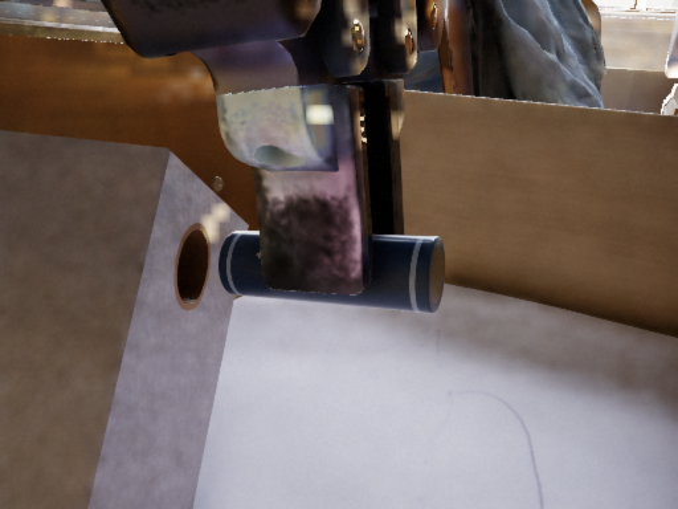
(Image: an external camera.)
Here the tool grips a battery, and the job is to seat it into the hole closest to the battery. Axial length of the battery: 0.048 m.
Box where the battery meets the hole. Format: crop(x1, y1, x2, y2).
crop(30, 0, 440, 410)
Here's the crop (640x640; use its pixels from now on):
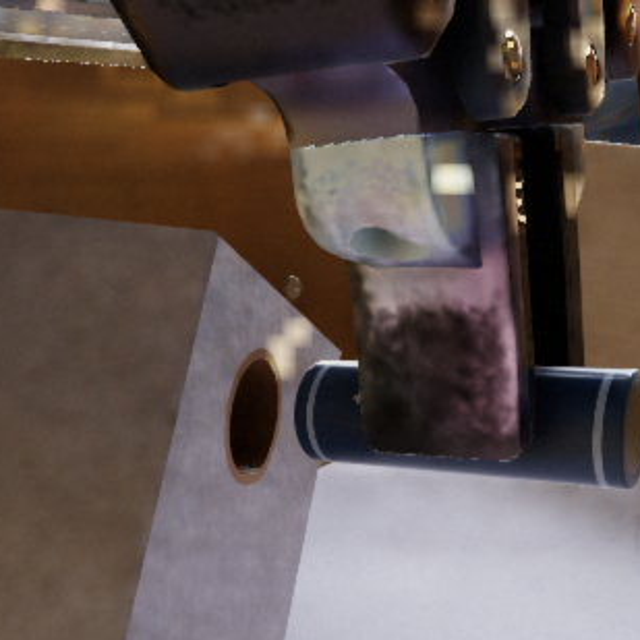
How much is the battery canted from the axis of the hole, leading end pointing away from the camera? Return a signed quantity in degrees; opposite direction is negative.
+15
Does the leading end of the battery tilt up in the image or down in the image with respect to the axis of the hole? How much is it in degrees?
down, 3°
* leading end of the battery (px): (315, 411)
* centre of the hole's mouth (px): (255, 418)
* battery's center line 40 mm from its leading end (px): (577, 428)
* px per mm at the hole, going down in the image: 6.8
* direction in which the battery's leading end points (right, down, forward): [-0.91, -0.05, 0.42]
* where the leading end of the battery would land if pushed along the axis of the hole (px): (256, 402)
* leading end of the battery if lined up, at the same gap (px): (314, 426)
